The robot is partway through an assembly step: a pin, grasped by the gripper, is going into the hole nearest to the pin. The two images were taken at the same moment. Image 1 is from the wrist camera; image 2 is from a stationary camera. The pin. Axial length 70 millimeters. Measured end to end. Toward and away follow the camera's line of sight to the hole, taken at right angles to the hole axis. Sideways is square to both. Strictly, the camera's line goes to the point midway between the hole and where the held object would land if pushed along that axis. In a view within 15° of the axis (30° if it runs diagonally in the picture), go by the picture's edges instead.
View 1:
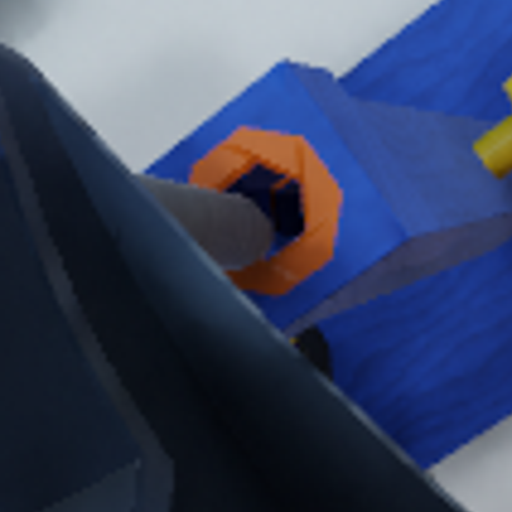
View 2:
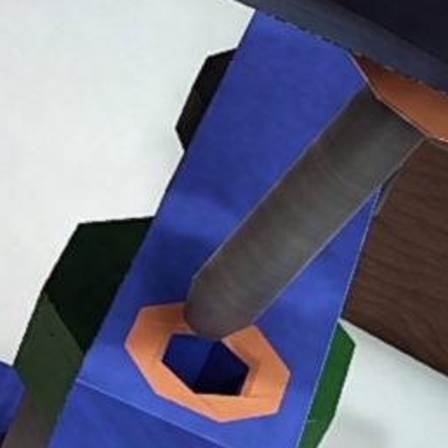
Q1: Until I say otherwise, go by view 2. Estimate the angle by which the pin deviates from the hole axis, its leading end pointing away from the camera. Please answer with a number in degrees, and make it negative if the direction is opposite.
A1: -7
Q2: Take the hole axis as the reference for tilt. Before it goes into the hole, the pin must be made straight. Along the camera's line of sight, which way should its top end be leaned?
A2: Toward the camera
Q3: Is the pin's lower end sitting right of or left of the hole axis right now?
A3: left
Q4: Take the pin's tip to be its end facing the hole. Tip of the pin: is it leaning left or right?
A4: Left.
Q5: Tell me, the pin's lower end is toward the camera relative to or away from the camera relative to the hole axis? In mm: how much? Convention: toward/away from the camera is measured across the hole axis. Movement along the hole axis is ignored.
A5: away, 2 mm
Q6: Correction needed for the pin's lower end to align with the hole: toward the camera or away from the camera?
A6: toward
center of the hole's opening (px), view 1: (260, 211)
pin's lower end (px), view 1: (253, 236)
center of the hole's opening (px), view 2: (207, 359)
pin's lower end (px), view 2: (201, 324)
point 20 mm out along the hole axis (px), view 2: (260, 249)
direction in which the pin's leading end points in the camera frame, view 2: [-0.50, 0.65, 0.57]
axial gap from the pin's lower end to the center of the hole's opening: 4 mm
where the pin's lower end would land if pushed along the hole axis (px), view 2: (191, 344)
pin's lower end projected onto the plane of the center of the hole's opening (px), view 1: (263, 235)
